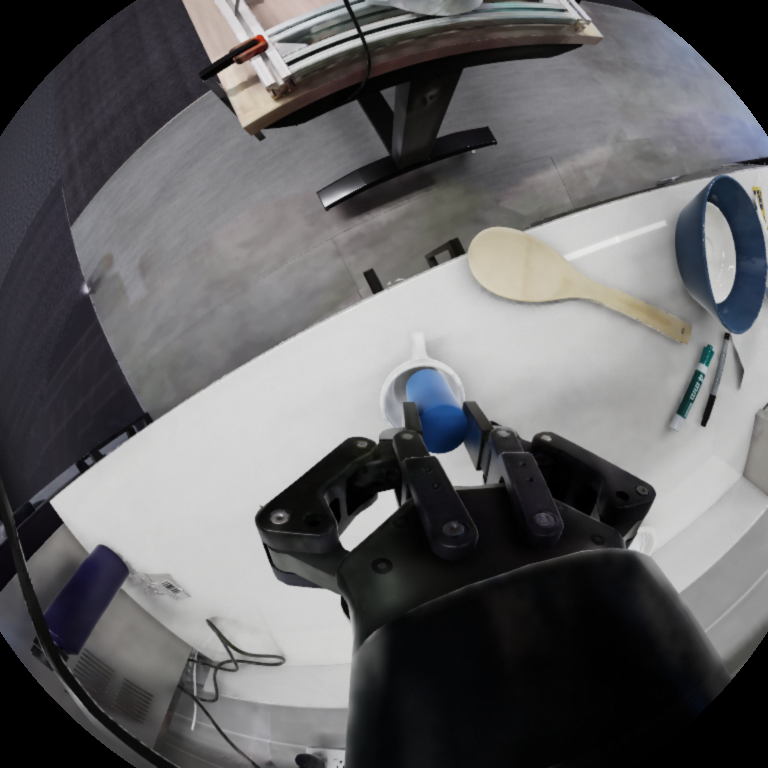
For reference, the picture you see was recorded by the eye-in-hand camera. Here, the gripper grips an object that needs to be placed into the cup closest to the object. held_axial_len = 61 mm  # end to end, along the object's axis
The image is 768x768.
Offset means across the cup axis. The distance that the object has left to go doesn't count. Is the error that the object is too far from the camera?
No
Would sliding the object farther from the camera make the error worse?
No
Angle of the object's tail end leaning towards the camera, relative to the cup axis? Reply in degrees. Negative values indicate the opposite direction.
-1
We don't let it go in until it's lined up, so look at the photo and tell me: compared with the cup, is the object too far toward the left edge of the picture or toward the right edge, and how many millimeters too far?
Toward the right edge, 5.2 mm
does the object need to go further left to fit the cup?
yes
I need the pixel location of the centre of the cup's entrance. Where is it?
(423, 404)
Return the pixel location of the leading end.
(426, 389)
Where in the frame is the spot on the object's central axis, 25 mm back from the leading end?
(431, 403)
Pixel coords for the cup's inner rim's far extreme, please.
(434, 436)
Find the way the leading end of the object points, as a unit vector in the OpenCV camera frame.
[-0.01, -0.34, 0.94]
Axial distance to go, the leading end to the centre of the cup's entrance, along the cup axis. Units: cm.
0.53 cm
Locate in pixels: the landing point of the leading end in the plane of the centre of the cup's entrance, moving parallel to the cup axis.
(425, 386)
